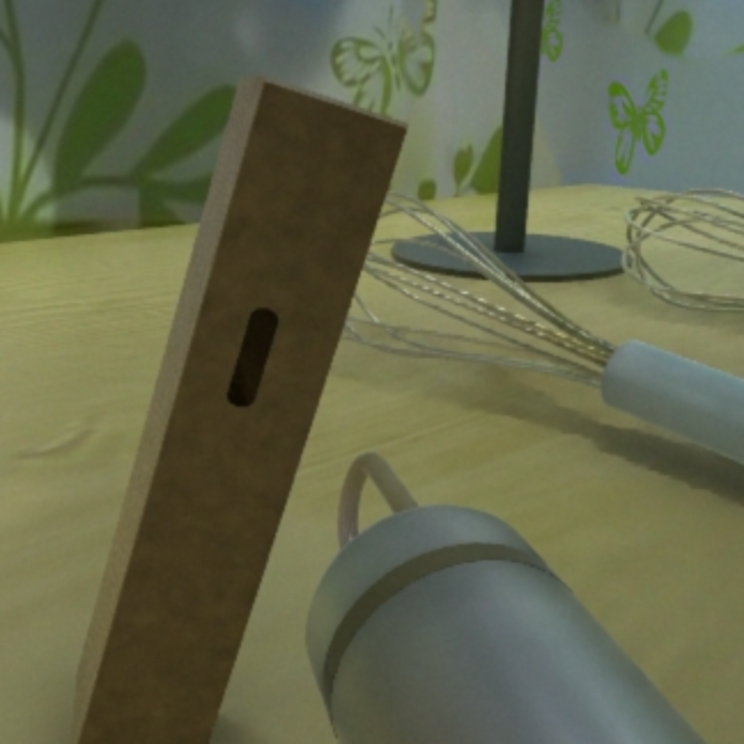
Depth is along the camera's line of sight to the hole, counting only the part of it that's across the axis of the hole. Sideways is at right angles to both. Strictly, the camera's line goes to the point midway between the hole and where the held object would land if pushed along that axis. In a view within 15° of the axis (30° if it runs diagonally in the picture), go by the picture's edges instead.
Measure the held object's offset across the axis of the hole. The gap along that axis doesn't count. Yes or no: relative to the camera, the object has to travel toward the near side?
Yes

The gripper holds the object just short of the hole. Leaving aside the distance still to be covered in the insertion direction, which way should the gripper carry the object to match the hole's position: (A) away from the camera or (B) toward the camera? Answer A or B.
B

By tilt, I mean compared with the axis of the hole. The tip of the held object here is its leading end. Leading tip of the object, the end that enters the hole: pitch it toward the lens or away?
Away

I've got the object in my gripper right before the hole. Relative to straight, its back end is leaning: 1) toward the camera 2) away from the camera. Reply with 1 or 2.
2

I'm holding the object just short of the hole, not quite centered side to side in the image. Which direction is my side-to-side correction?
Leftward.

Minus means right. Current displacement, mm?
-3 mm

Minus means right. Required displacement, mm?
3 mm

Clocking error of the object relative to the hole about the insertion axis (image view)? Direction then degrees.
CCW 6 deg

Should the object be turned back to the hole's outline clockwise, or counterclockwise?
clockwise
